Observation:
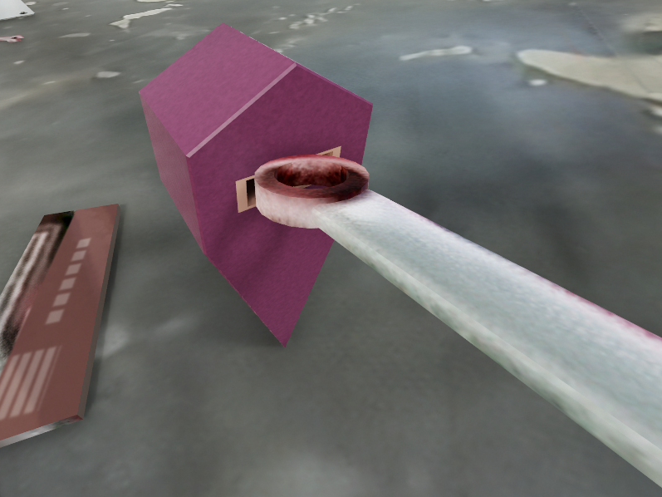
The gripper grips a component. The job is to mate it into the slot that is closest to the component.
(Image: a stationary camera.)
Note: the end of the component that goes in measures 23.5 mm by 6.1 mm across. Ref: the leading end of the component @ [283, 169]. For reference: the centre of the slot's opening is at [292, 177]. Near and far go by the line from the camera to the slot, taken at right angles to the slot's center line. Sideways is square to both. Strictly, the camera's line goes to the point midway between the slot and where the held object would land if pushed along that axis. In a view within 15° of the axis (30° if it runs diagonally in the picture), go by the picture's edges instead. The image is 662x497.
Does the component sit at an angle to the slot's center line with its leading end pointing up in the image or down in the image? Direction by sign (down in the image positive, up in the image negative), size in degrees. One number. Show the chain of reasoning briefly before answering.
Leading end at [283, 169]
50 mm back along its center line: [486, 292]
If it were straight, that would be at [468, 344]
The difference has a component of 46.7 px up in the image
At about 7.53 px/mm, that's 46.7 / 7.53 = 6.2 mm
Its tail end leans asin(6.2 / 50) = 7° that way, so its leading end points down in the image
Final answer: 7
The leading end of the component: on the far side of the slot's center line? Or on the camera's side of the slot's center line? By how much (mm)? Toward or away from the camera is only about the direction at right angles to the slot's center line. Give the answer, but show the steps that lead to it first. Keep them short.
Leading end at [283, 169], slot at [292, 177]
Gap along the axis ≈ 1.6 mm
Pushed straight in, it lands at [279, 166]
Its miss has a component of 17.2 px towards the camera
Scale that way ≈ 2.78 px/mm
Offset = 17.2 / 2.78 = 6.2 mm
Final answer: 6.2 mm to the camera's side
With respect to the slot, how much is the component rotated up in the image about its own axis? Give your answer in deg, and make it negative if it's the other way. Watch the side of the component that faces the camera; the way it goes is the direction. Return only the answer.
5
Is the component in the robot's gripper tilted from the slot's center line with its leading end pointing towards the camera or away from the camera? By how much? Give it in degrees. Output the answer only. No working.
11° away
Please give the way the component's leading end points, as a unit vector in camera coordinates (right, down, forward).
[-0.53, -0.35, 0.77]
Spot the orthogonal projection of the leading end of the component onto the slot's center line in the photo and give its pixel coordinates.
[295, 181]
